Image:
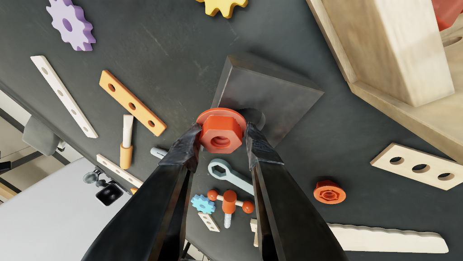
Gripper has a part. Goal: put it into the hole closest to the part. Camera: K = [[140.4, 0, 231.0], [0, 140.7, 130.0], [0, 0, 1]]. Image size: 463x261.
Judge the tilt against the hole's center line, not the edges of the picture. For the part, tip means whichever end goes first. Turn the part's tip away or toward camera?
toward

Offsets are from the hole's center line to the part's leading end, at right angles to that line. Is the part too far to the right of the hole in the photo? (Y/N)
N

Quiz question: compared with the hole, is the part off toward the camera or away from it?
Toward it

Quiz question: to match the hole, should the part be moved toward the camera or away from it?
Away from it

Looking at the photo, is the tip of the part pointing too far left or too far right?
It's pointing too far right.
